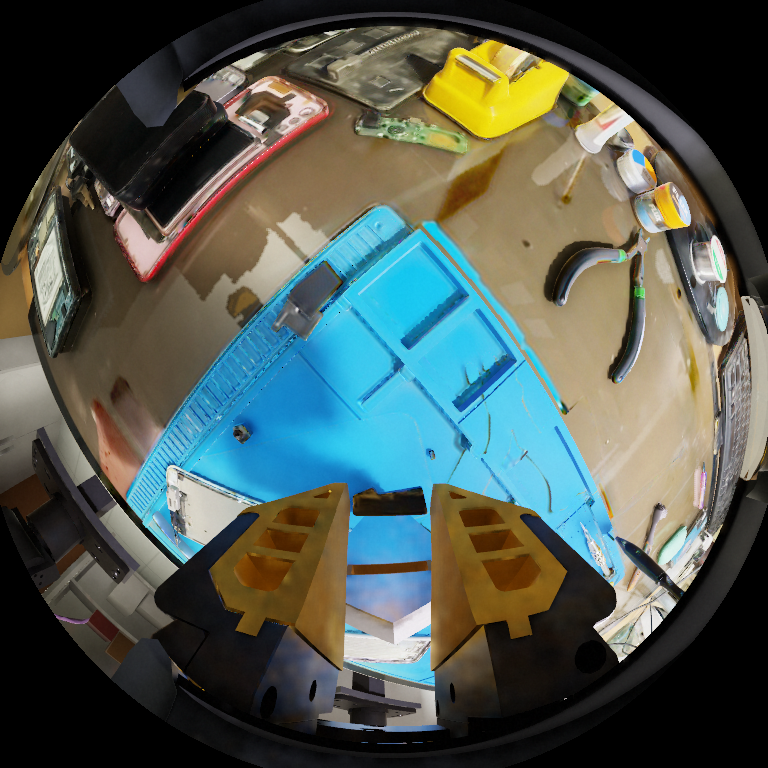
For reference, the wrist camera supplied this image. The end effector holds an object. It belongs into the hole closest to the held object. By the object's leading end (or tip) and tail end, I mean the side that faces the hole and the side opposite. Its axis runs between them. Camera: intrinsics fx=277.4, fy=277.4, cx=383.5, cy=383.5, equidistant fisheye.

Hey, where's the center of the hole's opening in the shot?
(389, 568)
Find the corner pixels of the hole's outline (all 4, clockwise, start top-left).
(352, 565), (426, 560), (428, 569), (351, 574)
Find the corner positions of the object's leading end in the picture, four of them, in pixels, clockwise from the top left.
(354, 513), (426, 512), (426, 514), (353, 516)
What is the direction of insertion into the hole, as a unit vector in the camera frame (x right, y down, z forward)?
[0.05, 0.98, 0.19]
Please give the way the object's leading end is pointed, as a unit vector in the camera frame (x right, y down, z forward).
[0.03, 1.00, 0.05]
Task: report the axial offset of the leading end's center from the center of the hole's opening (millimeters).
24 mm
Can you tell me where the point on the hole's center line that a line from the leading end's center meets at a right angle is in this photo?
(387, 523)
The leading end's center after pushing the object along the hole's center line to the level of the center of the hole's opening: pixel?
(392, 559)
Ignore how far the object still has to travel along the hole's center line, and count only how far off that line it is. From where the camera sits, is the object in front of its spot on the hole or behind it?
behind
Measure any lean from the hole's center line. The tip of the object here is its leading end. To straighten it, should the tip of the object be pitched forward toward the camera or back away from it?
The tip should be pitched back away from the camera.
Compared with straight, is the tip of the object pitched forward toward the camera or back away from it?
The tip is pitched forward toward the camera.
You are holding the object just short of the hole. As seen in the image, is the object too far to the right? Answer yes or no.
Yes
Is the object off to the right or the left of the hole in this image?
The right
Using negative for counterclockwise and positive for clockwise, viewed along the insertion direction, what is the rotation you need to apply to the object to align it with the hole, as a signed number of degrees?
-3°
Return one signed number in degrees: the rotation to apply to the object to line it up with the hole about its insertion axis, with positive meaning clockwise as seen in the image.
-3
